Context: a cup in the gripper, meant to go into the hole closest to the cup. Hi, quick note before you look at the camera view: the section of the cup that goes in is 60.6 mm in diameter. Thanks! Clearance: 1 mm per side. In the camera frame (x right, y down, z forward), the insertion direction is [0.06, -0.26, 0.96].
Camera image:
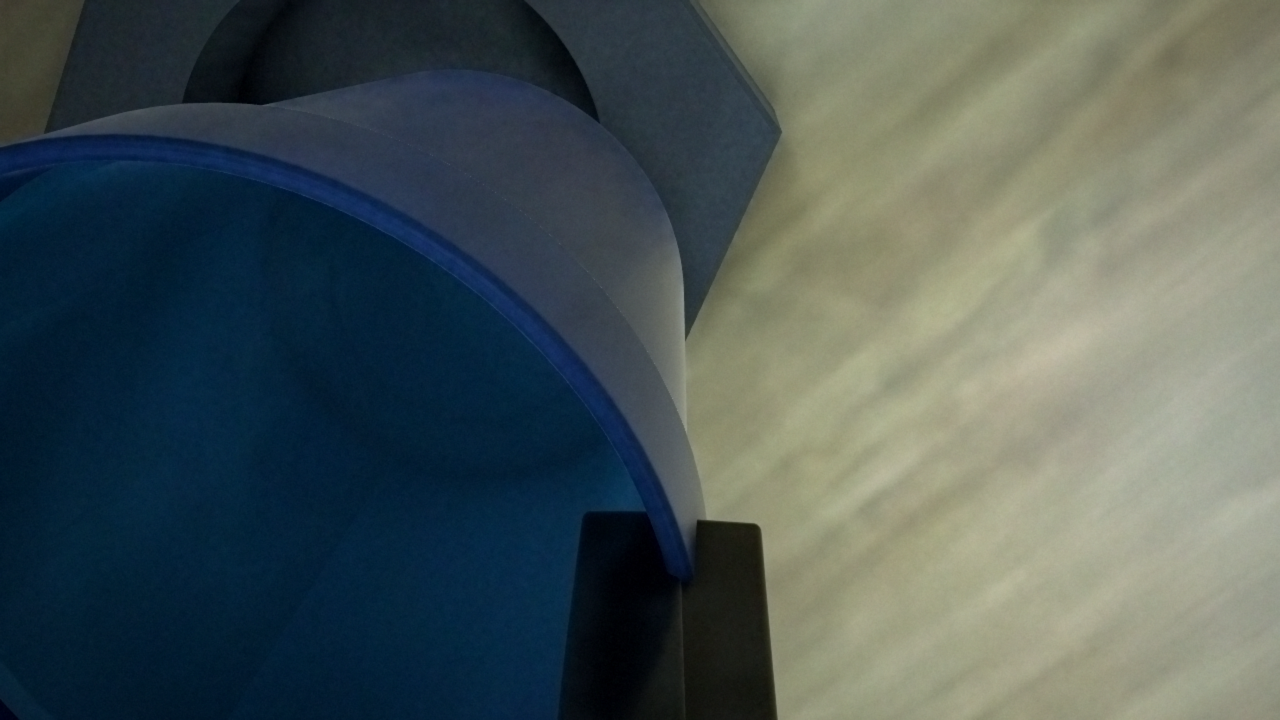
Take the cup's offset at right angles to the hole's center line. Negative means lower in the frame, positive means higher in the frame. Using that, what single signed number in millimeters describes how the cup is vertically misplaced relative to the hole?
-11.1 mm

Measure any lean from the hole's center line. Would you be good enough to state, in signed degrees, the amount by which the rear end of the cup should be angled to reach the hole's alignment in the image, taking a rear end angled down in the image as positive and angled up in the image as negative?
-7°

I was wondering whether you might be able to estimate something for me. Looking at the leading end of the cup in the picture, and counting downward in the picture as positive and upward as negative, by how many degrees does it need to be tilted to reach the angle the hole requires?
+7°

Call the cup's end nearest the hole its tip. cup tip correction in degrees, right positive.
-4

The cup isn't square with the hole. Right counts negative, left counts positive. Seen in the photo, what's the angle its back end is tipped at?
4°
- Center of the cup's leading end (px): (471,284)
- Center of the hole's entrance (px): (389,174)
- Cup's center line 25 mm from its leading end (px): (417,355)
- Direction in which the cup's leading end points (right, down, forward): [0.13, -0.37, 0.92]
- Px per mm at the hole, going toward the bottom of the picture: 7.0
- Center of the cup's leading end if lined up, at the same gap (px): (348,197)
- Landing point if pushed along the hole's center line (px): (499,252)
